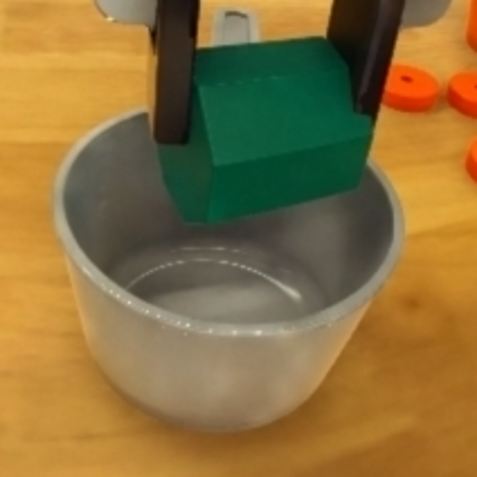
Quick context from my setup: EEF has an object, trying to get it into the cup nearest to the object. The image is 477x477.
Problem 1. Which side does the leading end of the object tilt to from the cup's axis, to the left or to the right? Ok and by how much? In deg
0°

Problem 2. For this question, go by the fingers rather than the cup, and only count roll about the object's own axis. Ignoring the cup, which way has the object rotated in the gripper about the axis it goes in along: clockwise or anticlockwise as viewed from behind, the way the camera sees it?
anticlockwise

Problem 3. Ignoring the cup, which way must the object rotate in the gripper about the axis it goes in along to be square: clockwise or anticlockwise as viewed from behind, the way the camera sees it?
clockwise

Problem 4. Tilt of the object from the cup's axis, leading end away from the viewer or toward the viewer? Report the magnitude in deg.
0°

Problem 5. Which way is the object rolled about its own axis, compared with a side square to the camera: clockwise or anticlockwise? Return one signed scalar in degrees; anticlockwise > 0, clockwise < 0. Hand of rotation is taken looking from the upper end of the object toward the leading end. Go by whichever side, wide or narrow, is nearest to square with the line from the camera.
30

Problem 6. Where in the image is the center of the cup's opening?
(231, 192)

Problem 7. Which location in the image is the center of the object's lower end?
(245, 189)

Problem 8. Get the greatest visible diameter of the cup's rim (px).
332

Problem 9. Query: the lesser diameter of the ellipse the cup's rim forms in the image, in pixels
215

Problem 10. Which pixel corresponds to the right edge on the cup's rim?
(393, 211)

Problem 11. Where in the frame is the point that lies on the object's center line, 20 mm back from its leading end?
(256, 123)

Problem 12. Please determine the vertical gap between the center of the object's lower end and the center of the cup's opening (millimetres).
1.2

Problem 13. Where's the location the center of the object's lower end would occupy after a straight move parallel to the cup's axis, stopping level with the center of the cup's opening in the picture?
(245, 192)

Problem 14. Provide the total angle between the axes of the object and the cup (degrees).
0
